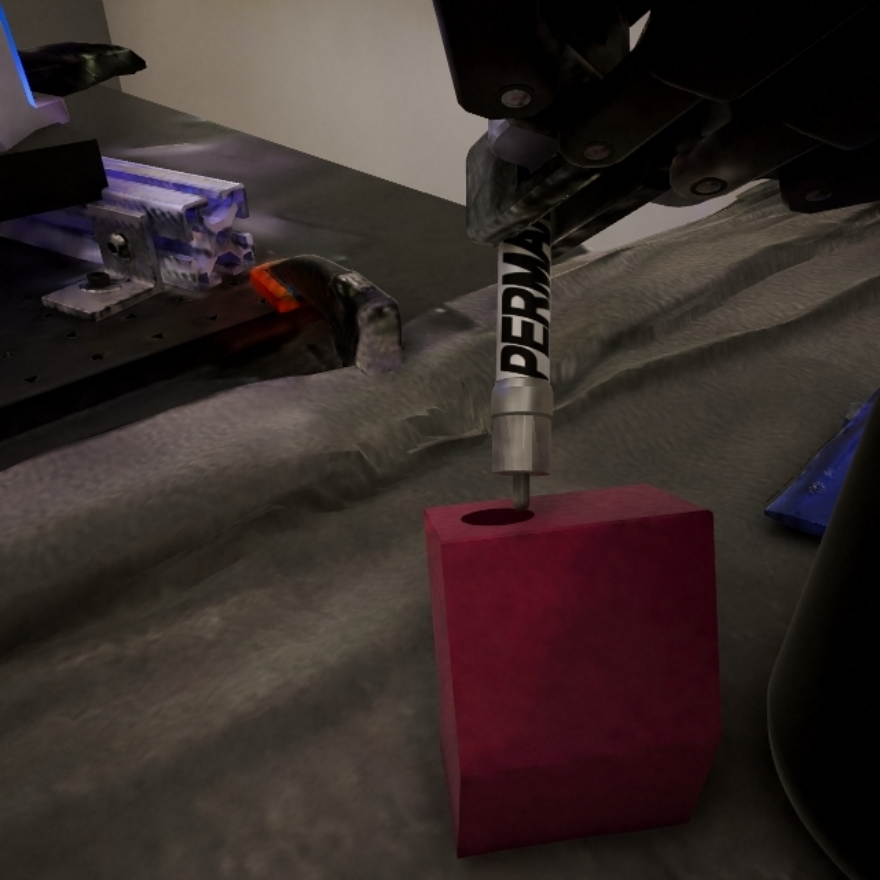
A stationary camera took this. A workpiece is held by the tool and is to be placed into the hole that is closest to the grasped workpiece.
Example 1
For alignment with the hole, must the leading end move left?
Yes
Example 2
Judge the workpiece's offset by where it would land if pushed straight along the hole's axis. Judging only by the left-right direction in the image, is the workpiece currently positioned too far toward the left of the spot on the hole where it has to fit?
No
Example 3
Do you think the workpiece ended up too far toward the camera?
No
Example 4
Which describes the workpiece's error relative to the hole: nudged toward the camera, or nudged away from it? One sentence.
It's nudged away from the camera.
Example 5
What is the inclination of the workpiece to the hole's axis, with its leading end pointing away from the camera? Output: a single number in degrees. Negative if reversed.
-16
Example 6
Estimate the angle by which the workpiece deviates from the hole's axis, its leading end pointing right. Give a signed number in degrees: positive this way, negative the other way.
-5
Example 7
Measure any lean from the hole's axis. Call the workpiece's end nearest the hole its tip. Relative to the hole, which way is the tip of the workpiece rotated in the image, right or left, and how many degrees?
Left, 5 degrees
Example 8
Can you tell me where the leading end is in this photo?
(520, 511)
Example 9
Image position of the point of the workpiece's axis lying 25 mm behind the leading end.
(522, 387)
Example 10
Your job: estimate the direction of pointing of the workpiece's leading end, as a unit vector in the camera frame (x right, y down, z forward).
[-0.03, 0.99, -0.14]
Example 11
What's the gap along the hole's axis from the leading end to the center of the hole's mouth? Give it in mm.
0.0 mm
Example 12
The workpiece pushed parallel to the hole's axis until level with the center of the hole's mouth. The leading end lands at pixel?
(520, 511)
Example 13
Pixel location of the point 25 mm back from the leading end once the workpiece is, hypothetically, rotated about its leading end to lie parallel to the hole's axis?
(511, 385)
